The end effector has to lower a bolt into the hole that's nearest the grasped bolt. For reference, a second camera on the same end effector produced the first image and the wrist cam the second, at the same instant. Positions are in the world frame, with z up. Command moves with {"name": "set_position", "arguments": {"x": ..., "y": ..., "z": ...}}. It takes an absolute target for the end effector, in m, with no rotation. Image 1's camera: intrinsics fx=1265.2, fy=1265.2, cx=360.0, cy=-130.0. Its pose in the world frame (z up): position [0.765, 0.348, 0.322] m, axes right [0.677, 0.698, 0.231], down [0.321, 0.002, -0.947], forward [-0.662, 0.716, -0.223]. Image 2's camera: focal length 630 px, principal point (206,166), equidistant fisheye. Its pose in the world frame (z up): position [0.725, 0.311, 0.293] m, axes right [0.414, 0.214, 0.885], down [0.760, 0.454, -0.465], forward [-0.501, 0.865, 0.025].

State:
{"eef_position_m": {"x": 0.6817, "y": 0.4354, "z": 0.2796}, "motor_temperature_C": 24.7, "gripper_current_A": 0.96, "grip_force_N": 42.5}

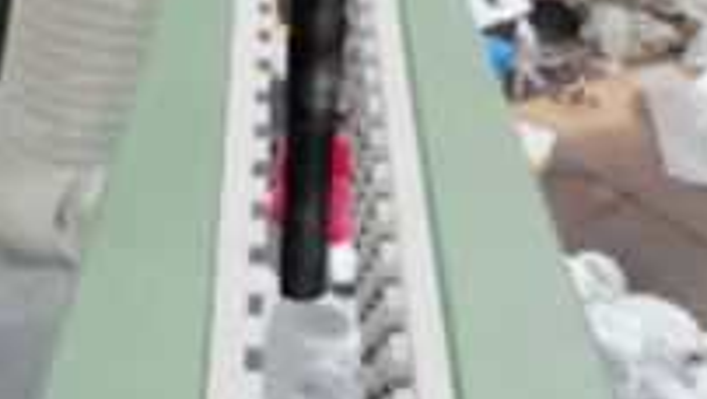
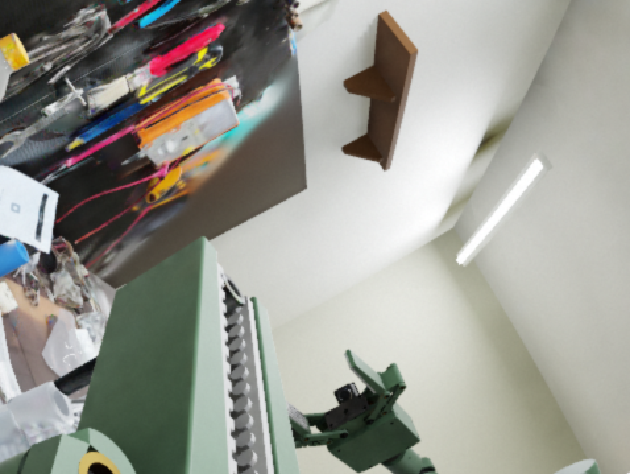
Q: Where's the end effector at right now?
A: {"x": 0.6817, "y": 0.4354, "z": 0.2796}

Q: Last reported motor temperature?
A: 24.7 C

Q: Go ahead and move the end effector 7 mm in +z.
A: {"name": "set_position", "arguments": {"x": 0.6817, "y": 0.4354, "z": 0.2866}}
